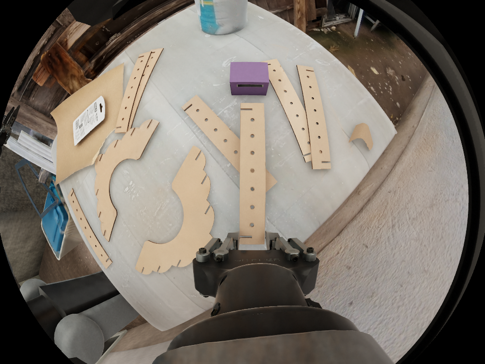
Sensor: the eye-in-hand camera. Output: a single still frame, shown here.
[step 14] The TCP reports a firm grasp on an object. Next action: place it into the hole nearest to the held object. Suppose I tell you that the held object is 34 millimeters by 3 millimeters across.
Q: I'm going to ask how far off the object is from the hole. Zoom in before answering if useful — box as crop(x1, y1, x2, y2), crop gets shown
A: crop(190, 70, 320, 200)
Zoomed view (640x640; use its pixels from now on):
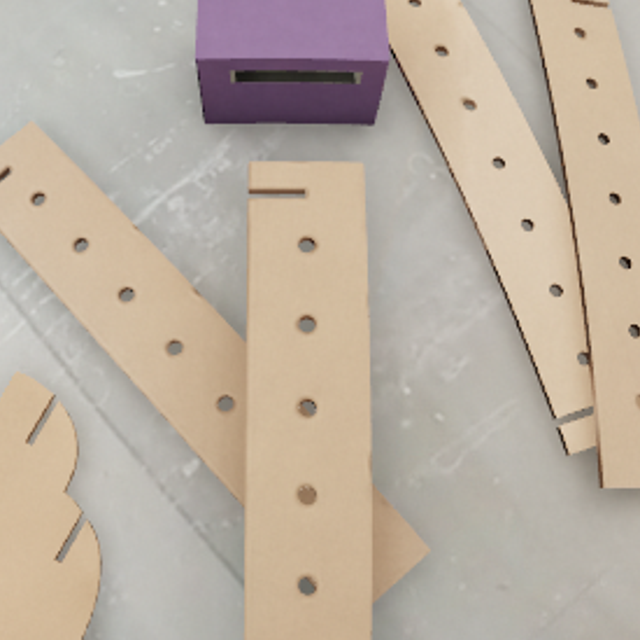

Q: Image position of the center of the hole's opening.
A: (295, 76)

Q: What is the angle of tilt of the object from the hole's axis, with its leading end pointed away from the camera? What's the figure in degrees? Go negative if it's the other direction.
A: +1

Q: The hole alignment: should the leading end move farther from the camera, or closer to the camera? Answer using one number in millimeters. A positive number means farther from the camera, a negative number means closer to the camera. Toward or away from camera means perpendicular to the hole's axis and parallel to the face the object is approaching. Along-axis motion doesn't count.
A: 0

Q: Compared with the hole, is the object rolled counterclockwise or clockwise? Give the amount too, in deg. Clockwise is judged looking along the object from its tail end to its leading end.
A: Counterclockwise, 1°

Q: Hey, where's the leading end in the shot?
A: (305, 164)

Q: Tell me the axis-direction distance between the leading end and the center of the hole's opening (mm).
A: 32 mm

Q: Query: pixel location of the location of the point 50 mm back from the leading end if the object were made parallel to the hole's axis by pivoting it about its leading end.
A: (308, 321)

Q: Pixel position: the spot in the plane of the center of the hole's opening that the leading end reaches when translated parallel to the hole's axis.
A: (303, 75)

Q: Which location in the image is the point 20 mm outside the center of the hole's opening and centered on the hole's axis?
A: (296, 129)

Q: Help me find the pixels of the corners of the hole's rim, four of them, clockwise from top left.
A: (234, 71), (357, 72), (355, 83), (235, 82)

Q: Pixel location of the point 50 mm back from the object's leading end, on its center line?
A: (307, 321)

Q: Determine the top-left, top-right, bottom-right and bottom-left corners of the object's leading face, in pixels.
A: (248, 161), (363, 162), (362, 167), (248, 166)

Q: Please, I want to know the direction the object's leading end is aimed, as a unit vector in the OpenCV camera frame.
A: [0.01, -1.00, 0.04]
